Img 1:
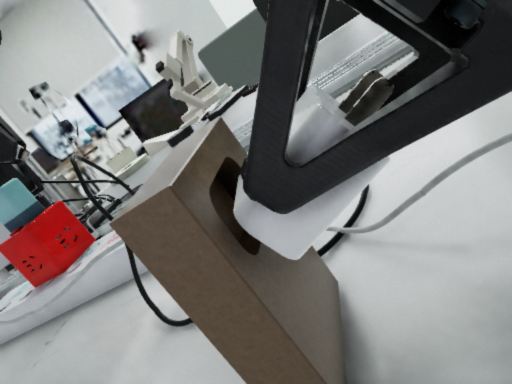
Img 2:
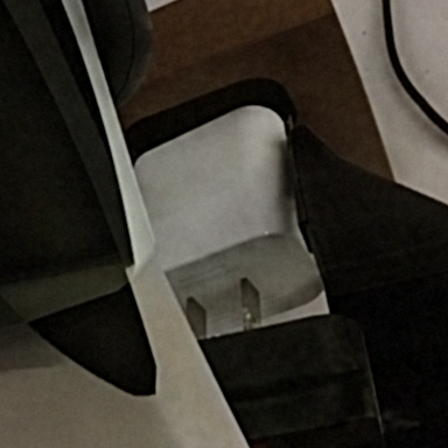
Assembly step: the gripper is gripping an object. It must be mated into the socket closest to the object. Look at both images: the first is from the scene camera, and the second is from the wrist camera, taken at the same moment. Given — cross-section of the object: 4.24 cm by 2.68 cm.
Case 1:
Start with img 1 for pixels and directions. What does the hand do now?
Tilt the object's tail end 19 degrees down in the image and 4 degrees away from the camera, pivoting on its leading end. Roll it 4 degrees clockwise, as seen from its tail end. Shift the object 8.1 mm up in the image. Then slide it straight in.
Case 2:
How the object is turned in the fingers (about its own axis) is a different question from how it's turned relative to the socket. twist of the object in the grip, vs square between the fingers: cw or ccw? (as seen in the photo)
ccw
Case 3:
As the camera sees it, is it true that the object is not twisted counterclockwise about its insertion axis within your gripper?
No
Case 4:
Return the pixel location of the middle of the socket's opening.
[241, 202]
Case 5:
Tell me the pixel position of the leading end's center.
[267, 213]
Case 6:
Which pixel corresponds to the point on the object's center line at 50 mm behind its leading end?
[365, 97]
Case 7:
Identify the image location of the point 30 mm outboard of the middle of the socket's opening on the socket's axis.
[314, 159]
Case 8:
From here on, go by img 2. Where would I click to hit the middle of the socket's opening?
[212, 128]
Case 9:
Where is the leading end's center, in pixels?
[216, 165]
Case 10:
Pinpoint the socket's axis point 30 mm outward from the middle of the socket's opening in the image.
[228, 235]
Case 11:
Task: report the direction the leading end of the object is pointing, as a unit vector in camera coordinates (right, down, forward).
[0.04, -0.63, 0.78]
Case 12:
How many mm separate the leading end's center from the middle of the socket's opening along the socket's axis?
6.5 mm
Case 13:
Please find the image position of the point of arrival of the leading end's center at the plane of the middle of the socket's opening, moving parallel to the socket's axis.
[213, 144]
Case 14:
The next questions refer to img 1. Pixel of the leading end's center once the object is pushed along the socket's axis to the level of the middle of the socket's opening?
[252, 222]
